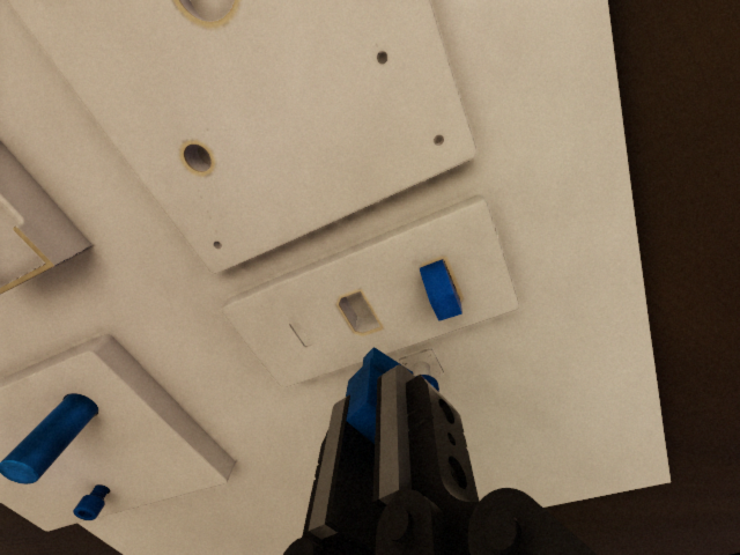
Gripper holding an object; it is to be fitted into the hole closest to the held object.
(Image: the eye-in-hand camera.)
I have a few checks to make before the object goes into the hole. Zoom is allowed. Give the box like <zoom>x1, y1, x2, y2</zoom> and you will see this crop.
<zoom>320, 250, 480, 410</zoom>
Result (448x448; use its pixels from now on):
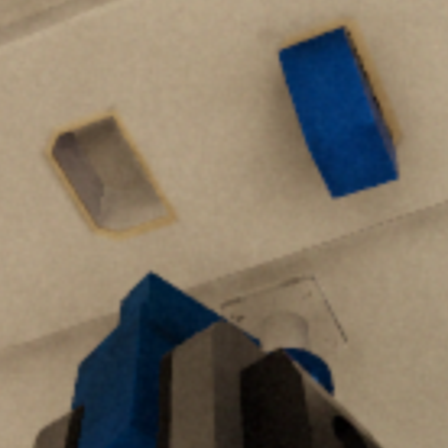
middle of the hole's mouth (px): (108, 180)
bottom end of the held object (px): (186, 325)
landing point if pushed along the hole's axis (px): (187, 167)

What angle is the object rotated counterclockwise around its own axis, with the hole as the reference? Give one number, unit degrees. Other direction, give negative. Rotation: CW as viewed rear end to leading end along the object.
27.6

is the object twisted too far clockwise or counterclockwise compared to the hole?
counterclockwise

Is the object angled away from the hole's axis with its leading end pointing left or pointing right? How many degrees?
1.5° right

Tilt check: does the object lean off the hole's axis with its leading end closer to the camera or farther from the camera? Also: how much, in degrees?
0.4° farther

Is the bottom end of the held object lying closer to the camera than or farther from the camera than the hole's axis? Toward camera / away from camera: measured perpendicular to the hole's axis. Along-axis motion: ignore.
closer

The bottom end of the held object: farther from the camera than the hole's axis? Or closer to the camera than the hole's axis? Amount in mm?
3 mm closer

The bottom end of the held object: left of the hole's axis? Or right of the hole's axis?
right

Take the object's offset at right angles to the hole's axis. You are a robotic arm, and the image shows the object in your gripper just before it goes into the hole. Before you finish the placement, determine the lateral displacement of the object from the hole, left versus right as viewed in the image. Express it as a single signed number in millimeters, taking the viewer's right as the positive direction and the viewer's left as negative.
+12 mm
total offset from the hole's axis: 12 mm
